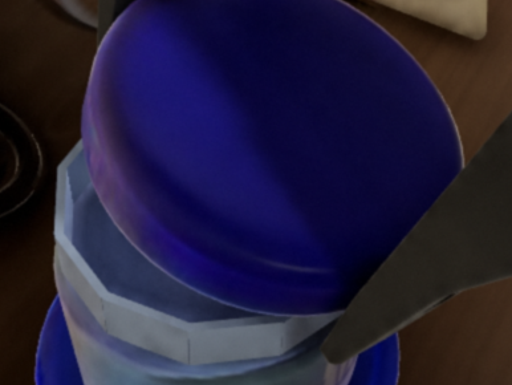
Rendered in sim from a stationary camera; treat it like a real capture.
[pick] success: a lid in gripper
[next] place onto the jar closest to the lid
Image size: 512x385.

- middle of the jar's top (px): (223, 190)
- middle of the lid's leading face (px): (271, 157)
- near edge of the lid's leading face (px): (265, 319)
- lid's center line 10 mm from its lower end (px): (290, 119)
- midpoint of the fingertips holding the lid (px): (233, 196)
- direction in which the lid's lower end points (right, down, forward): [-0.41, 0.59, 0.70]
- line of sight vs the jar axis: 39°
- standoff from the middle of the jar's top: 8.4 mm

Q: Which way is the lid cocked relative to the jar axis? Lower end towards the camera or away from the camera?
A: away

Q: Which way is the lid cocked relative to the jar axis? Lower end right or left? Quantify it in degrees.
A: 14° left

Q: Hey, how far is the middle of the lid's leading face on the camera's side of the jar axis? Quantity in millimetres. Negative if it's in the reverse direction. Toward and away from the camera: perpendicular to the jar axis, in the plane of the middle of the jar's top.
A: -0.2
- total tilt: 15°
